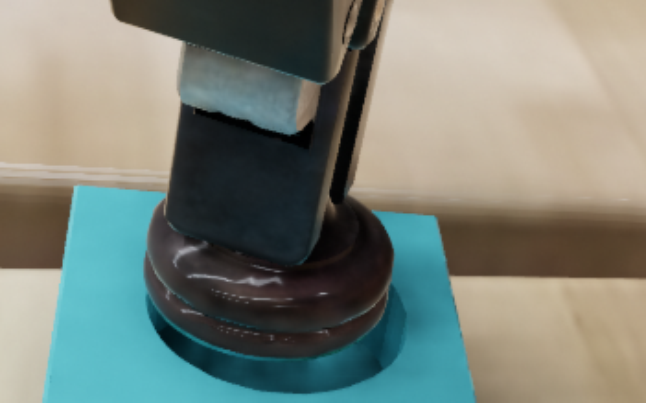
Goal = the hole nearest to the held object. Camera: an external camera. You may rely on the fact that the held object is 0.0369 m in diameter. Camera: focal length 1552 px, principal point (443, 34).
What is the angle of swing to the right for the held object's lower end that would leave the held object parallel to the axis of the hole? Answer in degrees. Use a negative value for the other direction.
0.1

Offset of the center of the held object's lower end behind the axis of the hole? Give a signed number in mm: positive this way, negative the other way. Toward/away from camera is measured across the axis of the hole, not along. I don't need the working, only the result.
1
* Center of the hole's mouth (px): (278, 307)
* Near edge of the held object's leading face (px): (251, 365)
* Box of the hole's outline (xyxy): [145, 232, 407, 393]
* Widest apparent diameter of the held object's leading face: 243 px
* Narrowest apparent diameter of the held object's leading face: 142 px
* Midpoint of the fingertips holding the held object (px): (262, 212)
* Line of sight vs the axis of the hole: 53.4°
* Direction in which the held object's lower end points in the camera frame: [-0.19, 0.88, 0.43]
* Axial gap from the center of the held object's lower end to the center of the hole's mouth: 2 mm
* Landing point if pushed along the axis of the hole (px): (262, 302)
